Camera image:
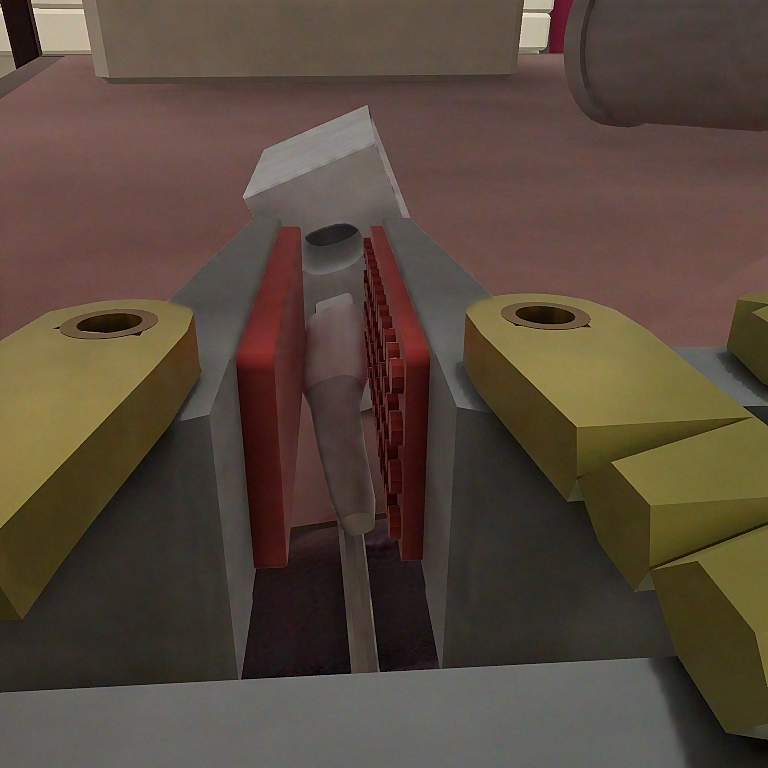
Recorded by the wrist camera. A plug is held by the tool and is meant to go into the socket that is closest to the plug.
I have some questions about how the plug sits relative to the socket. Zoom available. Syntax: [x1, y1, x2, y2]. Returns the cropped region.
[160, 130, 480, 450]
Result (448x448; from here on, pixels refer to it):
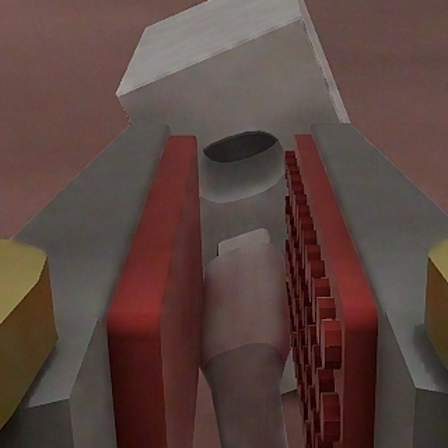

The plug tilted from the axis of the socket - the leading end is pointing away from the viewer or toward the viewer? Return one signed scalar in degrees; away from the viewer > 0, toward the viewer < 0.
-5

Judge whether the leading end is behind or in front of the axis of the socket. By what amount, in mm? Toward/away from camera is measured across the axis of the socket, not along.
behind, 5.5 mm

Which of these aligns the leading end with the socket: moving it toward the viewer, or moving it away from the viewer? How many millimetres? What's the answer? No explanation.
toward, 5.5 mm
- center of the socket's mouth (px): [238, 167]
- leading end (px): [243, 238]
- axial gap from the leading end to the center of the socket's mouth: 11.0 mm
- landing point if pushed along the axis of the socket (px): [243, 206]
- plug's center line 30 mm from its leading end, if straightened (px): [240, 361]
